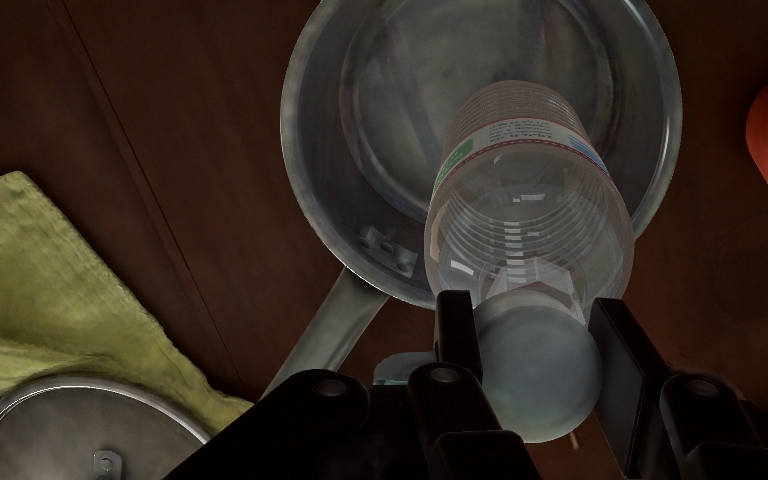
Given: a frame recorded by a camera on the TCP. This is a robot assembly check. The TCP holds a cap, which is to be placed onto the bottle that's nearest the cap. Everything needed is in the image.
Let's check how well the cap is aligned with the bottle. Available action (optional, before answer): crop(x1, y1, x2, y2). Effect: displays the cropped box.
crop(410, 210, 640, 440)
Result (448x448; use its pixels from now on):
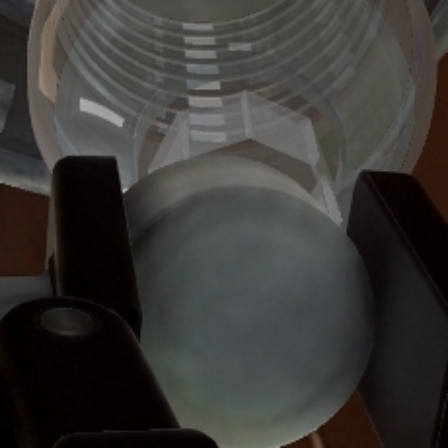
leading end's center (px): (213, 281)
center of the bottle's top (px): (244, 216)
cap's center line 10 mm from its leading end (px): (228, 306)
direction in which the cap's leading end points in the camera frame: [0.01, -0.12, 0.99]
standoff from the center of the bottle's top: 21 mm
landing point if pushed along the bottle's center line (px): (207, 201)
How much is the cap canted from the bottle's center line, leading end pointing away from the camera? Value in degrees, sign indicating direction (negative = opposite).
13
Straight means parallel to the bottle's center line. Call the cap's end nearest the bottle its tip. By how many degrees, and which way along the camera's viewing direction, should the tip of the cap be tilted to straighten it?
13° toward the camera
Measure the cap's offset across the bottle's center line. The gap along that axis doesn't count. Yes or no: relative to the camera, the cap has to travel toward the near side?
No
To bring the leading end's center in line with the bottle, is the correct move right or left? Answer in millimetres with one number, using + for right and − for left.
4
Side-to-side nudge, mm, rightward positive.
4 mm
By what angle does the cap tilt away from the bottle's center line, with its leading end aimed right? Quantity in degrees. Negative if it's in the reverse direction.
-9
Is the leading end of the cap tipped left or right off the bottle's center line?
left
